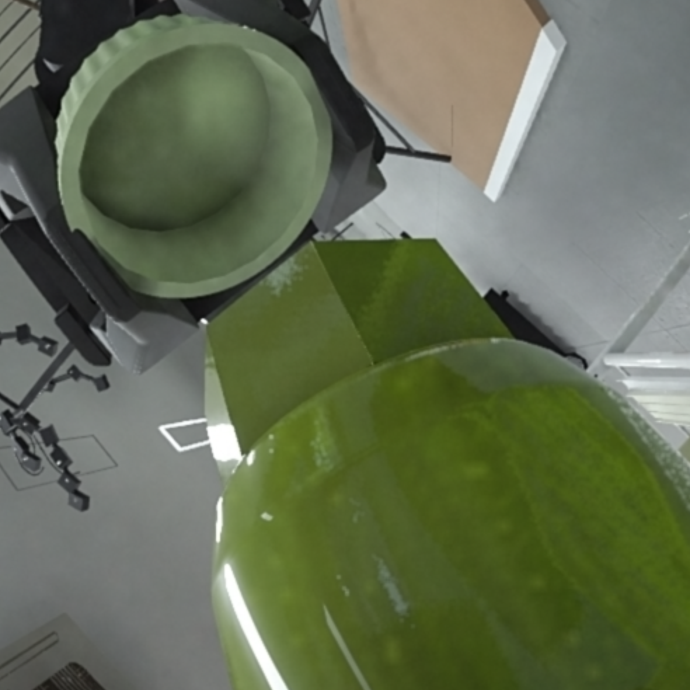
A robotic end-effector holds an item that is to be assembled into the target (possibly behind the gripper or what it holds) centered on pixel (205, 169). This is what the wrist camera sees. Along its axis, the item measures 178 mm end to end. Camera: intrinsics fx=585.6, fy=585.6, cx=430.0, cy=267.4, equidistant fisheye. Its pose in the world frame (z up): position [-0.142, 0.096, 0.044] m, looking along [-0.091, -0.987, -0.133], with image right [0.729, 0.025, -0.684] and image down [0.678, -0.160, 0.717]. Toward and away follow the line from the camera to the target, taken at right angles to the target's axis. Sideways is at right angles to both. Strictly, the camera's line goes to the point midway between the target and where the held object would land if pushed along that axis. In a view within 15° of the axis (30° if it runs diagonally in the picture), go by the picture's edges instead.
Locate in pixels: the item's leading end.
[346, 358]
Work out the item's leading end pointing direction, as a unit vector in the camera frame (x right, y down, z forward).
[-0.43, -0.58, 0.69]
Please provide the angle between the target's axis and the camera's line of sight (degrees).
28
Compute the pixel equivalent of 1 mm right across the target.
9.1
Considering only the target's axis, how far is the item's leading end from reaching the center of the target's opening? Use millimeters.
25.5 mm
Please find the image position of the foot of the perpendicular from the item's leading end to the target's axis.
[313, 284]
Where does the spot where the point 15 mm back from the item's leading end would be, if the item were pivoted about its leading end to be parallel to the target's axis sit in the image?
[456, 472]
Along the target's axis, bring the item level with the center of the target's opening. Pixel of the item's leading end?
[235, 233]
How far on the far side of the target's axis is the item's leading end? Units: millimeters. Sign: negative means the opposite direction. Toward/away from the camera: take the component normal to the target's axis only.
9.1
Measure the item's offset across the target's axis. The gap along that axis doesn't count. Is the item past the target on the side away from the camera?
Yes
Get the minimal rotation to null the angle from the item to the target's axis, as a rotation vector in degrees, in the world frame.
[-7, 10, -3]
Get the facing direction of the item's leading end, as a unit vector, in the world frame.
[-0.77, -0.60, -0.21]
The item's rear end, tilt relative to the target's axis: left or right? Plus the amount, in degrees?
13 degrees left
